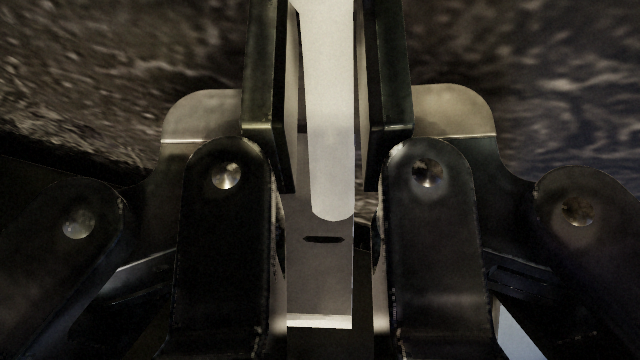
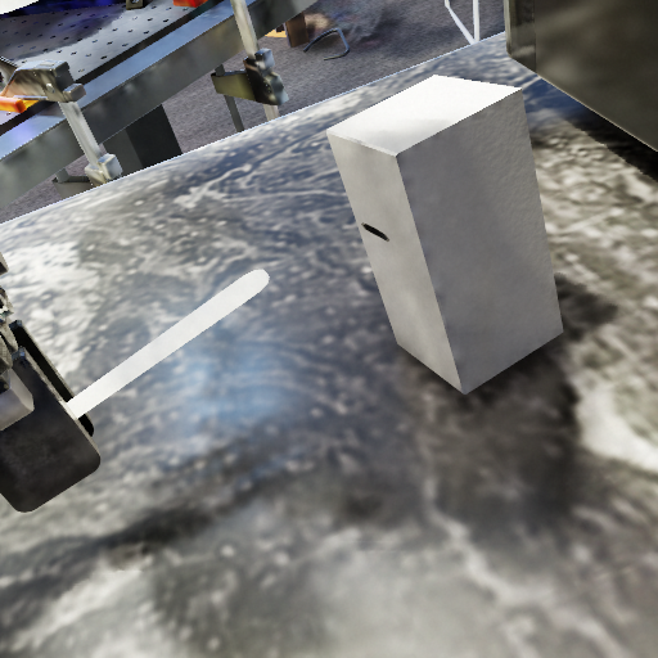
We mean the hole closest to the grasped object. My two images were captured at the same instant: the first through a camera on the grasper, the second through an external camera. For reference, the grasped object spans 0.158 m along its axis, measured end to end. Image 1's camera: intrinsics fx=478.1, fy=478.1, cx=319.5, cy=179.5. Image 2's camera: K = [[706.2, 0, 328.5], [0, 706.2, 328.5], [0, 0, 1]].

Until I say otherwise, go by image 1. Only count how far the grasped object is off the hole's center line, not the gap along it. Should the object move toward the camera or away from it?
away

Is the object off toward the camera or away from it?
toward

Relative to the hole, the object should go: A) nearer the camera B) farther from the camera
B

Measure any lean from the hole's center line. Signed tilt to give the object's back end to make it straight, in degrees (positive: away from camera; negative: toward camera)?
-8°

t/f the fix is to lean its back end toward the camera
true

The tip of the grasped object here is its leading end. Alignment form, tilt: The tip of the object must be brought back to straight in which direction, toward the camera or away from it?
The tip must be brought back 8° away from the camera.

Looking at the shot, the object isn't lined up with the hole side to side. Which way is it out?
Right

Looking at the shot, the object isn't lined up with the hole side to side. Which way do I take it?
Left
